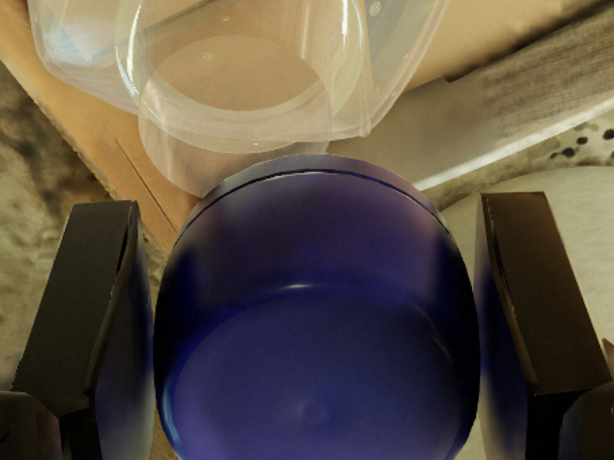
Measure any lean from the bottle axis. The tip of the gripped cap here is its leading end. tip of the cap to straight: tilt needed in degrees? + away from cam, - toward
-5°
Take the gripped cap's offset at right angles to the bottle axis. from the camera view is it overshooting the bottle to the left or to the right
to the right
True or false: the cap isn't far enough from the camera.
False
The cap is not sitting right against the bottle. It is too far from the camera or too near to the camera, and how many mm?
Too far from the camera, by 2.6 mm.
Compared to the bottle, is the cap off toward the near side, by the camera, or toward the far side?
Toward the far side, 2.6 mm.
